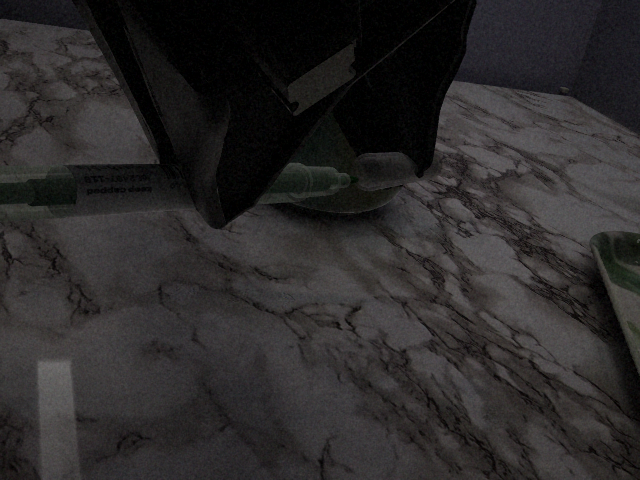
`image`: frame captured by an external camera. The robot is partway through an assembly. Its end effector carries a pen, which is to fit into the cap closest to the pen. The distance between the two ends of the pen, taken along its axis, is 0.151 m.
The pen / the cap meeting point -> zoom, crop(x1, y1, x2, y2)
crop(300, 120, 420, 240)
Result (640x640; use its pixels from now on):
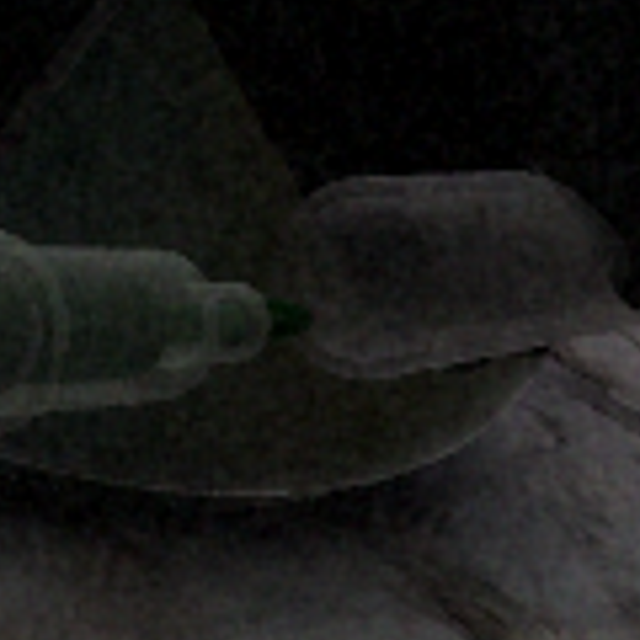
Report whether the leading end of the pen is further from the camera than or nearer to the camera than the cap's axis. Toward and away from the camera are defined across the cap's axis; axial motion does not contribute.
Further
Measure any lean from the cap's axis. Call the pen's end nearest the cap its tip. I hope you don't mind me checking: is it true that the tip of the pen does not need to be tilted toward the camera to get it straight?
Yes
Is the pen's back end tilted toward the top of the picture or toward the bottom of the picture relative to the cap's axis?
Up
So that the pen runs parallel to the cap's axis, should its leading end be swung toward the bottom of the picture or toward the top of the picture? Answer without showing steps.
Up
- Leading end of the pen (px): (310, 319)
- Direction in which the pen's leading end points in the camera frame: [0.60, -0.08, 0.80]
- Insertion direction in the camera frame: [0.53, -0.13, 0.84]
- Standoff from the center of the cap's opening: 3.0 mm
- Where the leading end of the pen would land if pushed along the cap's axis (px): (338, 315)
